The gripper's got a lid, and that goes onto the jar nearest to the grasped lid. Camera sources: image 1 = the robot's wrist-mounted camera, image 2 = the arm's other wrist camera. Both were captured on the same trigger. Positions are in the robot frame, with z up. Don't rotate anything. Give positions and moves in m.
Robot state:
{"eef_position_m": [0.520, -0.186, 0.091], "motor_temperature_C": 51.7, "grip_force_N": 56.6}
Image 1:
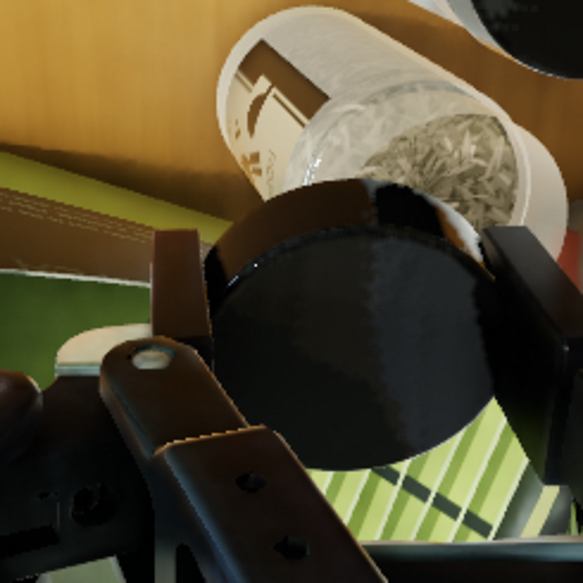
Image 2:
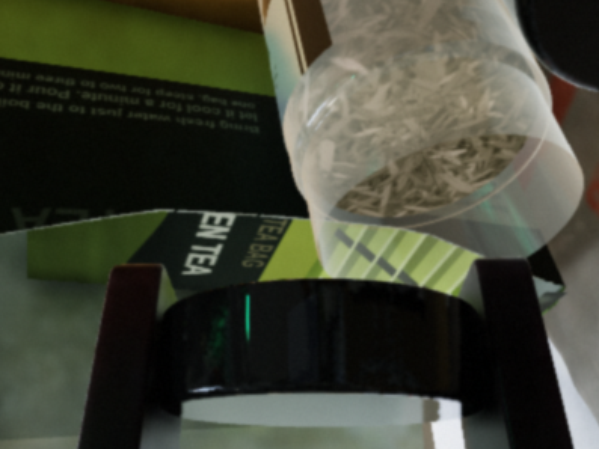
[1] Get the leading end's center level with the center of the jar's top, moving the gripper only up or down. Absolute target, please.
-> [0.520, -0.186, 0.067]

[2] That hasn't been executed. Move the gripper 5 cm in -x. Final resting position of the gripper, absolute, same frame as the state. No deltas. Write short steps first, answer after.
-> Now at [0.520, -0.186, 0.091]
Move by [-0.050, 0.000, 0.000]
x: 0.520 - 0.050 = 0.470
y: -0.186 + 0.000 = -0.186
z: 0.091 + 0.000 = 0.091
Answer: [0.470, -0.186, 0.091]

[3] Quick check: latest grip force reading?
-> 56.6 N
